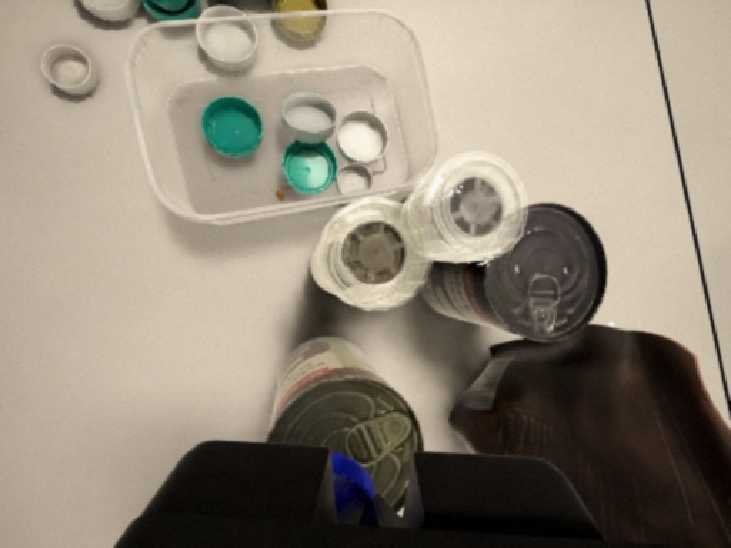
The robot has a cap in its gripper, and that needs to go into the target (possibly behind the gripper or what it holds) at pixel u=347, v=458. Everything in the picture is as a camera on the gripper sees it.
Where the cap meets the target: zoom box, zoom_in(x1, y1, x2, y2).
zoom_in(130, 138, 540, 548)
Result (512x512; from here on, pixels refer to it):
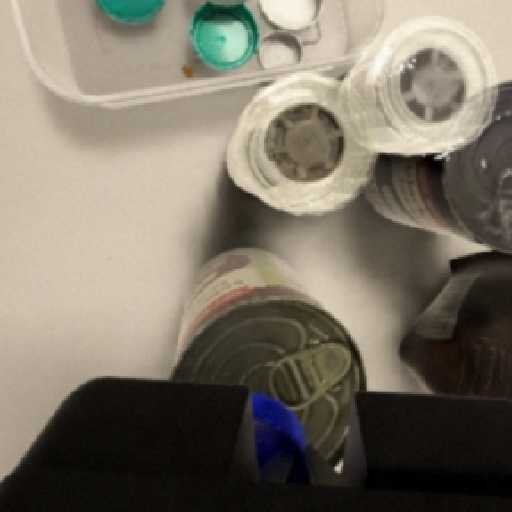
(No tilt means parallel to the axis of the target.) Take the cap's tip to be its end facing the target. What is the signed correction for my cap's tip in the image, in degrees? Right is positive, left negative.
-15.2°
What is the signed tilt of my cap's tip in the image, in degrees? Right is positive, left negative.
15.2°
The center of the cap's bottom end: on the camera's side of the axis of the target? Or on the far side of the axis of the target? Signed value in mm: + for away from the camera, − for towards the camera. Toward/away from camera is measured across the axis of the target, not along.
5.3
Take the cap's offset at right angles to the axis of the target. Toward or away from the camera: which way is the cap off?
Away from the camera
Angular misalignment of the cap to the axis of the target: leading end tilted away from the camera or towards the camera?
Towards
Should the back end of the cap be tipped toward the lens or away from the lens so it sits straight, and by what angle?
Toward the lens, 8.7°
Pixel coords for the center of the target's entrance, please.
(271, 400)
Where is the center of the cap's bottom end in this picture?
(247, 441)
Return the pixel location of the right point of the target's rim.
(363, 370)
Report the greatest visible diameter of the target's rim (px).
210 px
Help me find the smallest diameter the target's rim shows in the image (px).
186 px
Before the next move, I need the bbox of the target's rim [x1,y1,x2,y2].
[168, 300, 364, 501]
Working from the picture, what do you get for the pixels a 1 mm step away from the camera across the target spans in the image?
2.7
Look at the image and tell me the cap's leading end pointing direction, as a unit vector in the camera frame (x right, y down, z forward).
[0.03, -0.19, 0.98]
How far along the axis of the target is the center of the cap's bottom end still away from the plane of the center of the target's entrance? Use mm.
9.9 mm
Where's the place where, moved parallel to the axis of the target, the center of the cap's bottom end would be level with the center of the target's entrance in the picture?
(245, 424)
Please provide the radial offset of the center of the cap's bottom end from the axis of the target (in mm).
12.0 mm
